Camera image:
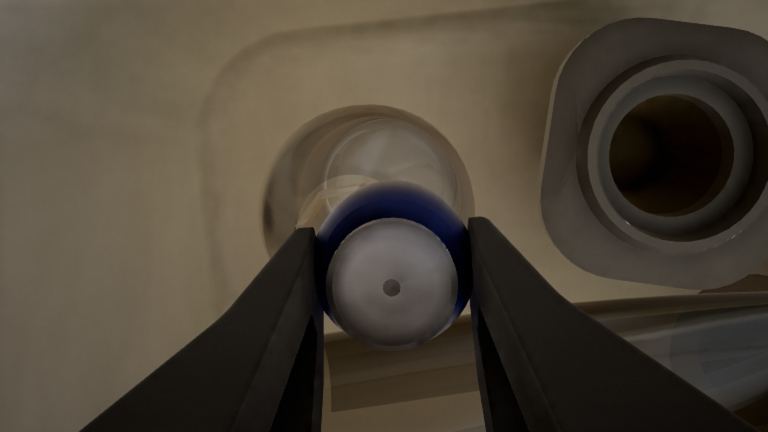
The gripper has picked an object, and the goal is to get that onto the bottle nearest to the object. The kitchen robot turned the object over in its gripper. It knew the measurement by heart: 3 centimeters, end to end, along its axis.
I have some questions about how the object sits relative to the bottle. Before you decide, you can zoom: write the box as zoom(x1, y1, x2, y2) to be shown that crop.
zoom(210, 62, 580, 432)
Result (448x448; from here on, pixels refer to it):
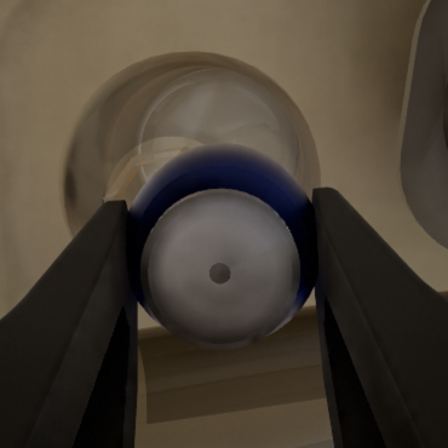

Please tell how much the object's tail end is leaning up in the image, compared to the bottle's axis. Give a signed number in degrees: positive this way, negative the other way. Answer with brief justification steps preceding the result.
Leading end at [222, 233]
30 mm back along its center line: [220, 273]
If it were straight, that would be at [212, 271]
The difference has a component of 1.9 px down in the image
At about 8.69 px/mm, that's 1.9 / 8.69 = 0.2 mm
Its tail end leans asin(0.2 / 30) = 0° that way
=> 0

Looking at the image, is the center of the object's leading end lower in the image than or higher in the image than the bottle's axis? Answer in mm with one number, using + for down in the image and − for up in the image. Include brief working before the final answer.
Leading end at [222, 233], bottle at [166, 212]
Gap along the axis ≈ 18.1 mm
Pushed straight on, it lands at [227, 217]
Its miss has a component of 4.7 px down in the image
Scale that way ≈ 6.03 px/mm
Offset = 4.7 / 6.03 = 0.8 mm
=> 0.8

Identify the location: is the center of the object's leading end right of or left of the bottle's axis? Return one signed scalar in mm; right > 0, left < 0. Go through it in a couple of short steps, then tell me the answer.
Leading end at [222, 233], bottle at [166, 212]
Gap along the axis ≈ 18.1 mm
Pushed straight on, it lands at [227, 217]
Its miss has a component of 61.0 px right
Scale that way ≈ 6.06 px/mm
Offset = 61.0 / 6.06 = 10.1 mm
=> 10.1

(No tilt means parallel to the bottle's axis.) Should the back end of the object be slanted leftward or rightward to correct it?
It should be slanted leftward.

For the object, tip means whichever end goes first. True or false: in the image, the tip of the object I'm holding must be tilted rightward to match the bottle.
True

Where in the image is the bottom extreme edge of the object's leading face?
[222, 322]

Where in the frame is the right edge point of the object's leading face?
[313, 233]

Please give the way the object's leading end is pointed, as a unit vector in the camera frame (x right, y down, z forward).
[0.02, -0.10, 0.99]

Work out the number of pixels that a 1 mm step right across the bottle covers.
6.0

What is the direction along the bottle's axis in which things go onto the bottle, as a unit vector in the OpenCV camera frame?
[0.05, -0.09, 0.99]

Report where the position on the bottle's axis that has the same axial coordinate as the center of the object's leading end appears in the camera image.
[153, 227]

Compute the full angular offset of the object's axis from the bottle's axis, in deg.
2°
